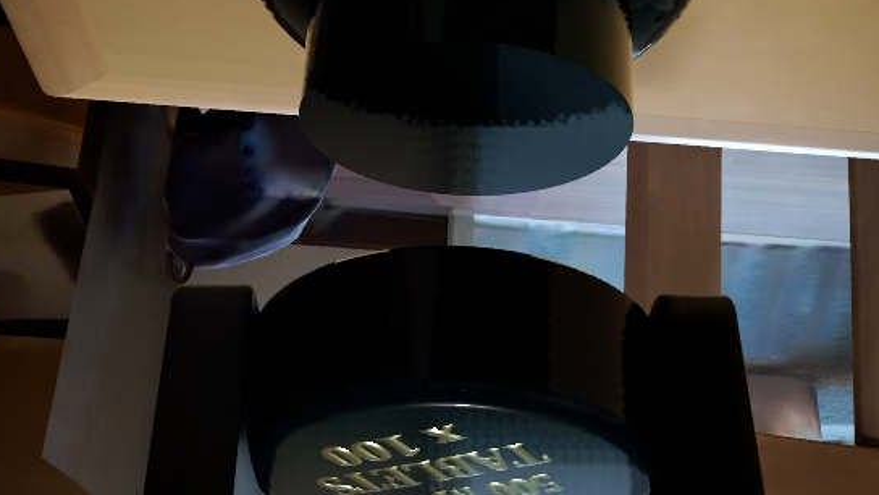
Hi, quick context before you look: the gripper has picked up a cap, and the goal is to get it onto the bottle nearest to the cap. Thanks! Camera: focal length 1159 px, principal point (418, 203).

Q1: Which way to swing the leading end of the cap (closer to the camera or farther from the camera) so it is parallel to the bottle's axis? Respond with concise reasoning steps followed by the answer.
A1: If it were straight, the cap would be seen about 74° from end-on
It's seen about 63° from end-on
Its back end leans 74 - 63 = 11° closer to the camera, so its leading end points farther from the camera
Final answer: closer
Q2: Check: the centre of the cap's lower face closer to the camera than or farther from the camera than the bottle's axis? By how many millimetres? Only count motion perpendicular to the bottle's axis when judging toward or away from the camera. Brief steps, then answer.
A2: Leading end at (455, 347), bottle at (465, 128)
Gap along the axis ≈ 15.6 mm
Pushed straight on, it lands at (460, 203)
Its miss has a component of 74.5 px farther from the camera
Scale that way ≈ 4.32 px/mm
Offset = 74.5 / 4.32 = 17.2 mm
Final answer: farther, 17.2 mm
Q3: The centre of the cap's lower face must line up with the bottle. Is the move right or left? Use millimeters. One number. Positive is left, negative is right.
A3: -0.2
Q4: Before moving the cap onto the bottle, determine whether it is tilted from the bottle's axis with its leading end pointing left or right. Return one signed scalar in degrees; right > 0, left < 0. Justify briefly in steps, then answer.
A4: Leading end at (455, 347)
10 mm back along its center line: (452, 442)
If it were straight, that would be at (451, 447)
The difference has a component of 0.7 px right
At about 10.46 px/mm, that's 0.7 / 10.46 = 0.1 mm
Its back end leans asin(0.1 / 10) = 1° that way, so its leading end points left
Final answer: -1
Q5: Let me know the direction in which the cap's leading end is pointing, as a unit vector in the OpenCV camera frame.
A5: [0.05, -0.83, 0.55]
